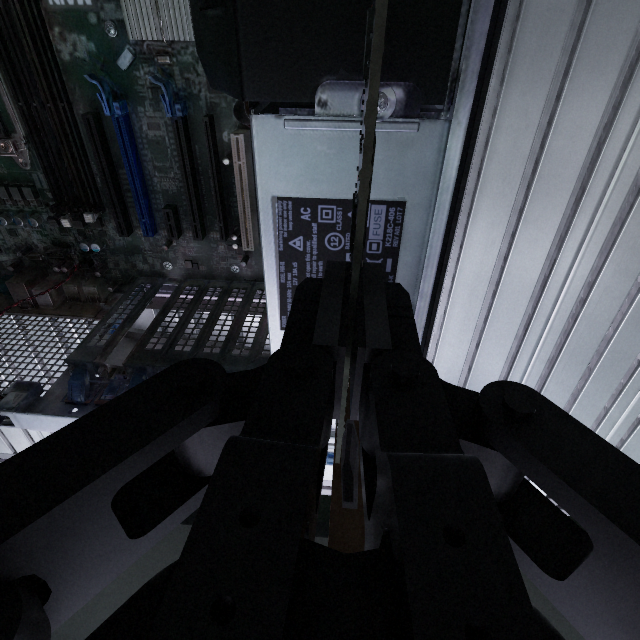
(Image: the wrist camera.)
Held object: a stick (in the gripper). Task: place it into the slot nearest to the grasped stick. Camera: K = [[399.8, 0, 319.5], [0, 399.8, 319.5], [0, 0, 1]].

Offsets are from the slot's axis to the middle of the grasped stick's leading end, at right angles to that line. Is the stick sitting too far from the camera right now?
Yes

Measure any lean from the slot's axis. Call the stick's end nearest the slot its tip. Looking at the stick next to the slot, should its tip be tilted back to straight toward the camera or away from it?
Its tip should be tilted back toward the camera.

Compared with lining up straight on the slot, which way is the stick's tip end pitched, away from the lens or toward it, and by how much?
Away from the lens, 5°

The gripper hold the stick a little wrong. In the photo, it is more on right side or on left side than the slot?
Left side
